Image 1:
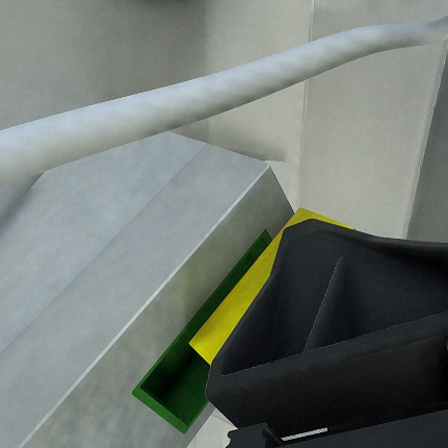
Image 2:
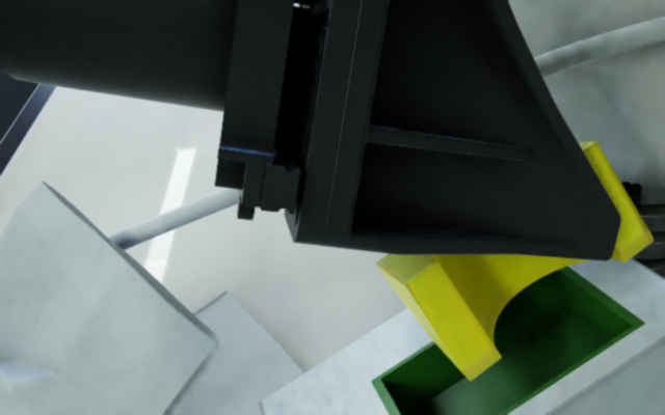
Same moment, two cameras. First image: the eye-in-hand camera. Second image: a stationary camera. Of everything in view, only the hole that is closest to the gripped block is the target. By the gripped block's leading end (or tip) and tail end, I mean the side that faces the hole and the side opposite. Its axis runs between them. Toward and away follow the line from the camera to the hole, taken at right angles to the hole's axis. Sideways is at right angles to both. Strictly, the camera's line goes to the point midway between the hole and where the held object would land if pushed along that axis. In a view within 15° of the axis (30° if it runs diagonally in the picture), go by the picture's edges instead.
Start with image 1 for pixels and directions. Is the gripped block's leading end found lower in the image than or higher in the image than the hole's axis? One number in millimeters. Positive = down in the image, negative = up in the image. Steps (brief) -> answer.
Leading end at (269, 297), hole at (225, 330)
Gap along the axis ≈ 8.9 mm
Pushed straight in, it lands at (252, 287)
Its miss has a component of 50.6 px up in the image
Scale that way ≈ 2.8 px/mm
Offset = 50.6 / 2.8 = 18.1 mm
Answer: -18.1

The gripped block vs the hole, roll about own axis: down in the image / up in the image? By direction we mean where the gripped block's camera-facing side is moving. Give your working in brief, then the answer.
Across its leading end, its midline runs from (213, 367) to (319, 234)
Matched to the hole, that would run from (211, 365) to (321, 236)
So it's rolled about 2° down in the image
Answer: Down

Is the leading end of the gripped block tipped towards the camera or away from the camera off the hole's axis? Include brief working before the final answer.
Leading end at (269, 297)
10 mm back along its center line: (285, 305)
If it were straight, that would be at (289, 308)
The difference has a component of 4.2 px towards the camera
At about 1.62 px/mm, that's 4.2 / 1.62 = 2.6 mm
Its tail end leans asin(2.6 / 10) = 15° that way, so its leading end points away from the camera
Answer: Away

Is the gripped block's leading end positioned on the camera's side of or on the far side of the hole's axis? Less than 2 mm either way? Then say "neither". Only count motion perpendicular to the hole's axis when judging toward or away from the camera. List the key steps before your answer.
Image 1: leading end at (269, 297), hole at (225, 330)
Image 2: leading end at (533, 293), hole at (496, 354)
Let g be the gap along the axis, d the offset away from image 1's camera, and s the offset downward in image 1
s ≈ -18.1 mm
In image 1 it looks 7.0 mm out along the axis: 0.79 g + 0.62 d + 0.04 s = 7.0
In image 2 it looks 11.1 mm out along the axis: 0.68 g - 0.66 d - 0.31 s = 11.1
Solving: g = 9.0 mm, d = 1.0 mm
Answer: neither

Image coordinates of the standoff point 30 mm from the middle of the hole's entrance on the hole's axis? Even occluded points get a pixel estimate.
(285, 370)

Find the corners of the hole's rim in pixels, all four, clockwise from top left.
(262, 236), (292, 286), (187, 426), (138, 386)

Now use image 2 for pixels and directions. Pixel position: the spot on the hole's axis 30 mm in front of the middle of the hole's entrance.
(460, 280)

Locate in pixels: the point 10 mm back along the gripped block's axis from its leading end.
(516, 266)

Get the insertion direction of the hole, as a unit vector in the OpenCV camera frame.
[0.44, 0.76, 0.47]

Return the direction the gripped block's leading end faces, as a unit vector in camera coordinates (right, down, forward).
[0.56, 0.79, 0.24]

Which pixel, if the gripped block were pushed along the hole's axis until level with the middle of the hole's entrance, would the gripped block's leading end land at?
(542, 315)
